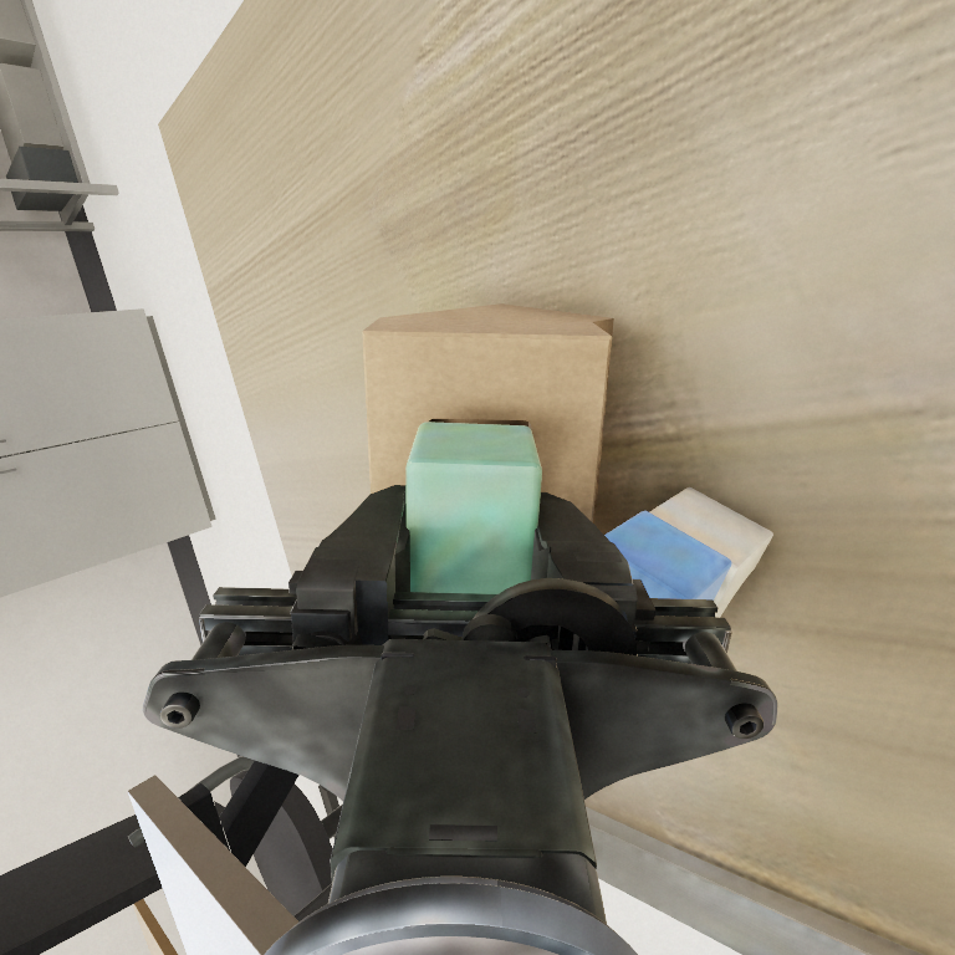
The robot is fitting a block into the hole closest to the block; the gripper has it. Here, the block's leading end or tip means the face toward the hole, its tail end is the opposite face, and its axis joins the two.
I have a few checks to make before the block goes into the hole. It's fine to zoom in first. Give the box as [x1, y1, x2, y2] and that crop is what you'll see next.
[320, 300, 660, 640]
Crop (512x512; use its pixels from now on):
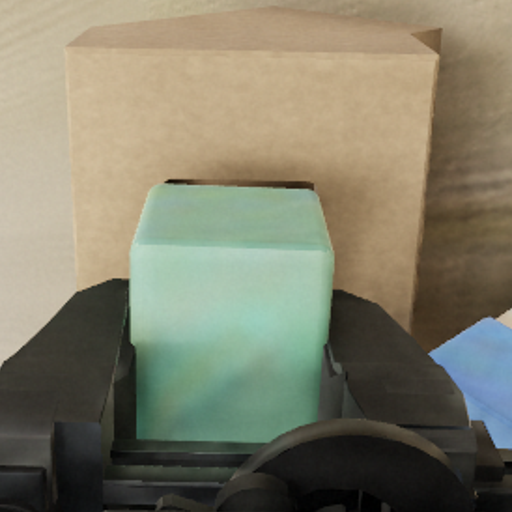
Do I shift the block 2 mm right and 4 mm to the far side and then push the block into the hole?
Yes. It's already straight, so go ahead.
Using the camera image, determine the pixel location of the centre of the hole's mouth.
(237, 322)
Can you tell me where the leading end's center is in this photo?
(228, 337)
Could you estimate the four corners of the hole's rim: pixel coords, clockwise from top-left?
(160, 178), (320, 181), (305, 449), (163, 446)
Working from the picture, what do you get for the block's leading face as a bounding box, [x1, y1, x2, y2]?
[148, 180, 320, 474]
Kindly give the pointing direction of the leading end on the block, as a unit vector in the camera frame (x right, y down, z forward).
[0.01, -0.37, 0.93]
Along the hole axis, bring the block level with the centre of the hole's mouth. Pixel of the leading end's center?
(229, 303)
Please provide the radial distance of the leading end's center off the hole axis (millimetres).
4
